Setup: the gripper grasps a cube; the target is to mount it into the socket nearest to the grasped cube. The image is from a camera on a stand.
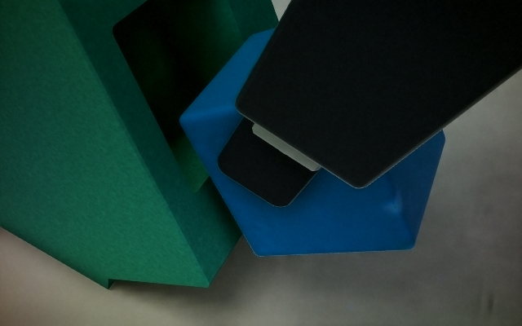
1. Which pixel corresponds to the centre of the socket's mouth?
[202, 70]
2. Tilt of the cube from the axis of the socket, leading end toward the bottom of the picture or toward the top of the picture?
Down
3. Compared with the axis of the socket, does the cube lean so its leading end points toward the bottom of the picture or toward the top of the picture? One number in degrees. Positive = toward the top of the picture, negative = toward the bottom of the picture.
-5
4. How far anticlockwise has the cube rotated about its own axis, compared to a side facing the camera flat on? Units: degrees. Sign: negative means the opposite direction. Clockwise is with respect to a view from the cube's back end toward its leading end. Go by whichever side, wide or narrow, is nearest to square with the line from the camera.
30
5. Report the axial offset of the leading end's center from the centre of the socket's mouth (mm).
5
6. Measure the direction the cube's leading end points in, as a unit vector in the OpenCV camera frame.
[-0.83, 0.12, 0.55]
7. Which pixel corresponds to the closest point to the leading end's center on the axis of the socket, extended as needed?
[216, 68]
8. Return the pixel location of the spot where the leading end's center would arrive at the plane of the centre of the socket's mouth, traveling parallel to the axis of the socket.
[238, 143]
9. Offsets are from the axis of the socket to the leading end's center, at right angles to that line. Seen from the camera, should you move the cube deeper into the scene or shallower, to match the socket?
Shallower
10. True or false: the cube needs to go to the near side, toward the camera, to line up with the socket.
True
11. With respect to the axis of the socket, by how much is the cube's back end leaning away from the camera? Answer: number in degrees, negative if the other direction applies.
-1
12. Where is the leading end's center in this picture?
[252, 142]
